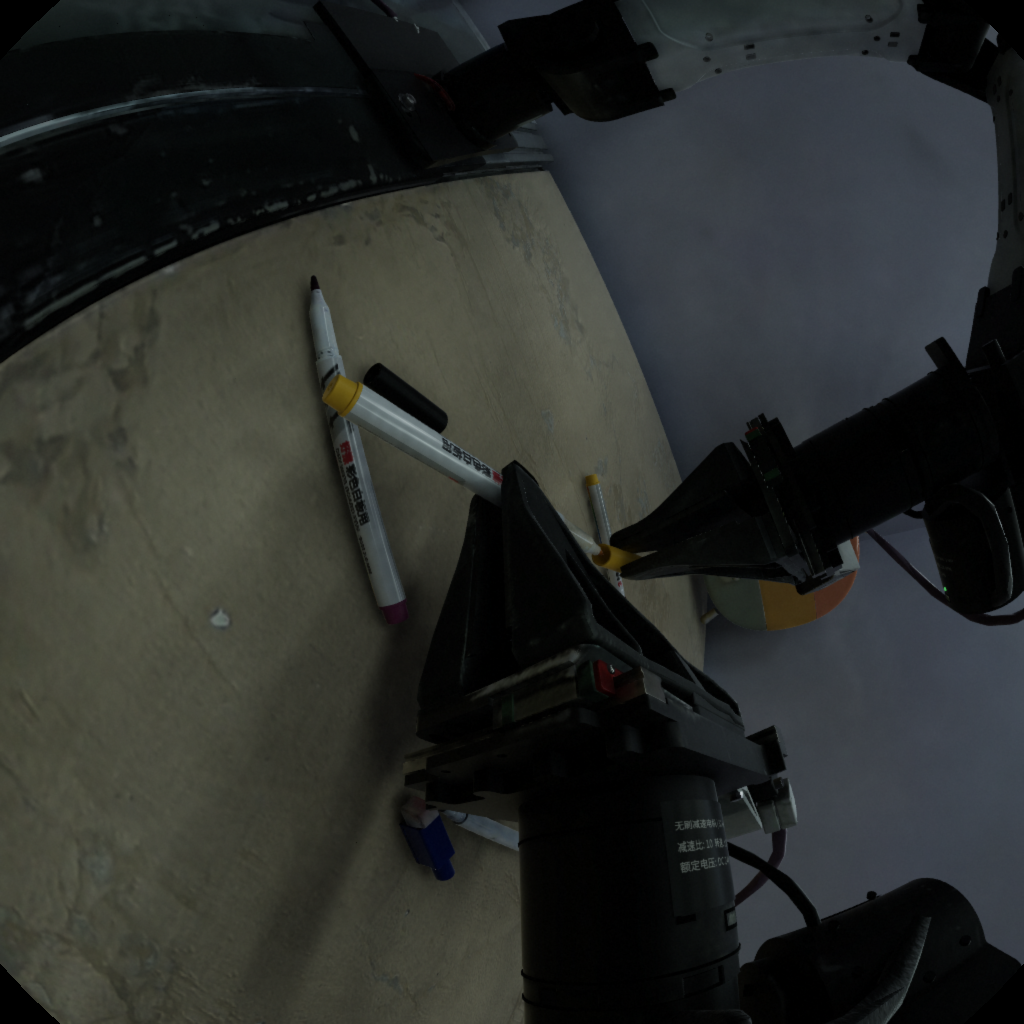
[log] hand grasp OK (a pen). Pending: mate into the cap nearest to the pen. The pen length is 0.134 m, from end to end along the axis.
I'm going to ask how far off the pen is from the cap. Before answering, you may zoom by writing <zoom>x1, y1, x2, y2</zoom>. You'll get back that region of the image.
<zoom>550, 490, 660, 600</zoom>
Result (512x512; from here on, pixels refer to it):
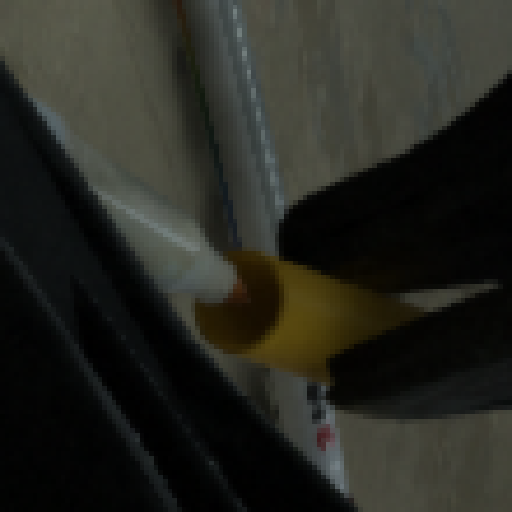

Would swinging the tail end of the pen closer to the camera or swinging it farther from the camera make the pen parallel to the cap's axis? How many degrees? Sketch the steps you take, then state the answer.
If it were straight, the pen would be seen about 30° from end-on
It's seen about 39° from end-on
Its tail end leans 39 - 30 = 9° farther from the camera, so its leading end points closer to the camera
=> Closer, 9 deg

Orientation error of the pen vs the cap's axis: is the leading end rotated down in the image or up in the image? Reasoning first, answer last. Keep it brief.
Leading end at (243, 298)
10 mm back along its center line: (184, 262)
If it were straight, that would be at (191, 281)
The difference has a component of 16.2 px up in the image
At about 10.99 px/mm, that's 16.2 / 10.99 = 1.5 mm
Its tail end leans asin(1.5 / 10) = 9° that way, so its leading end points down in the image
=> Down

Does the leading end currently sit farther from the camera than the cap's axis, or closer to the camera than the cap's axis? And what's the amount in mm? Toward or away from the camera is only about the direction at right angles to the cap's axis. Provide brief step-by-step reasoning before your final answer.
Leading end at (243, 298), cap at (238, 301)
Gap along the axis ≈ 13.3 mm
Pushed straight in, it lands at (307, 320)
Its miss has a component of 70.7 px closer to the camera
Scale that way ≈ 8.59 px/mm
Offset = 70.7 / 8.59 = 8.2 mm
=> Closer, 8.2 mm
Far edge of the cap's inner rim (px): (201, 288)
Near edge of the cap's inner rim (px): (276, 313)
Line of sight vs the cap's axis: 30 deg
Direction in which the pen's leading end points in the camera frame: [0.67, 0.40, 0.62]
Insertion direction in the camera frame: [0.63, 0.23, 0.74]
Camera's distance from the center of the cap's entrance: 22.4 cm
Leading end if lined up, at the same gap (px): (172, 279)
